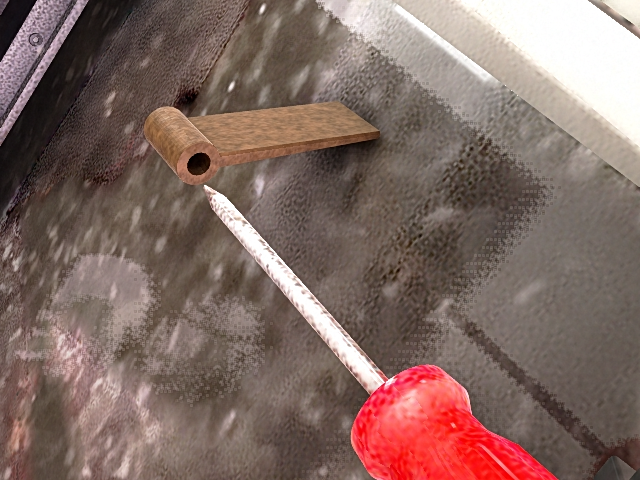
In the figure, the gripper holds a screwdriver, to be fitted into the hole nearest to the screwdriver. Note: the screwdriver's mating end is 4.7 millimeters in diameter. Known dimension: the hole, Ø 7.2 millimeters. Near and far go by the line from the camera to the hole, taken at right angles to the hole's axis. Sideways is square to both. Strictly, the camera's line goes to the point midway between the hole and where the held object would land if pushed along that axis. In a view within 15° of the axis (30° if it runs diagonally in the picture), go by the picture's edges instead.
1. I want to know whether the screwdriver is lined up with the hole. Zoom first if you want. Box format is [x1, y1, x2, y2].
[140, 110, 280, 250]
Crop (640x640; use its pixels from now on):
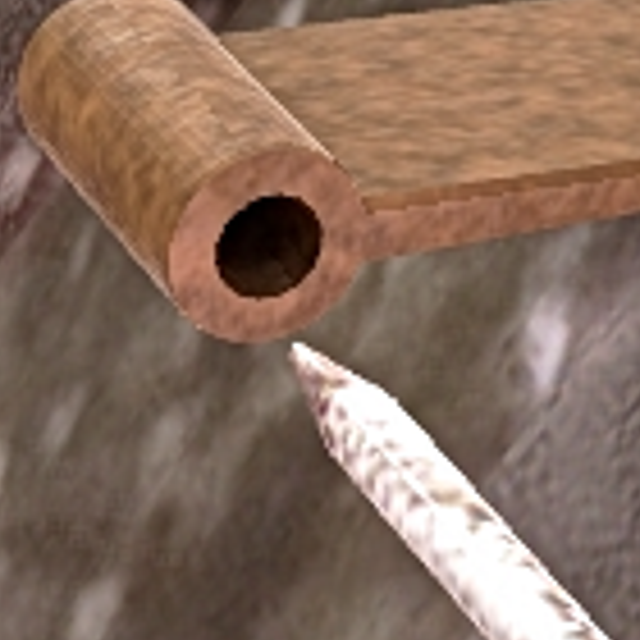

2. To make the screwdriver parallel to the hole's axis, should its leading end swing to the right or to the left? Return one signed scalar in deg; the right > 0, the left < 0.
-1

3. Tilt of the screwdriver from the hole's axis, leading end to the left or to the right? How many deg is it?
right, 1 degree
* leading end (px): (298, 352)
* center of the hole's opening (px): (269, 247)
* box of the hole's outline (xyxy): [215, 195, 322, 298]
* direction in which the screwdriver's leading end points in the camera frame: [-0.51, -0.52, 0.69]
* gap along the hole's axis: 12.3 mm
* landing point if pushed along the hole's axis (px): (219, 263)
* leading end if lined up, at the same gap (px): (350, 335)
